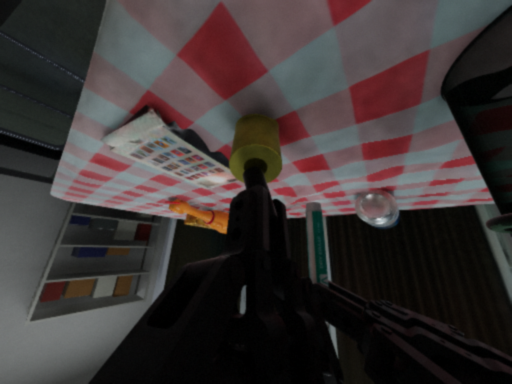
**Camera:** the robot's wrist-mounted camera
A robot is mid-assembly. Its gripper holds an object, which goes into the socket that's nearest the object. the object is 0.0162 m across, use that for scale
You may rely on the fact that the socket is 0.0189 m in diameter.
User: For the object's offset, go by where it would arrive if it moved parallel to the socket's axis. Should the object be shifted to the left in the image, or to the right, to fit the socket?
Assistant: It should be shifted to the right.

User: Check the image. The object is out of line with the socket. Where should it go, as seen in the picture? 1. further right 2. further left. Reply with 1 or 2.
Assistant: 1

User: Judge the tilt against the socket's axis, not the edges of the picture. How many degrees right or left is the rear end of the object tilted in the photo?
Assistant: 13.0° right.

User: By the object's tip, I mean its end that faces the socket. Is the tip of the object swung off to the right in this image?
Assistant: No.
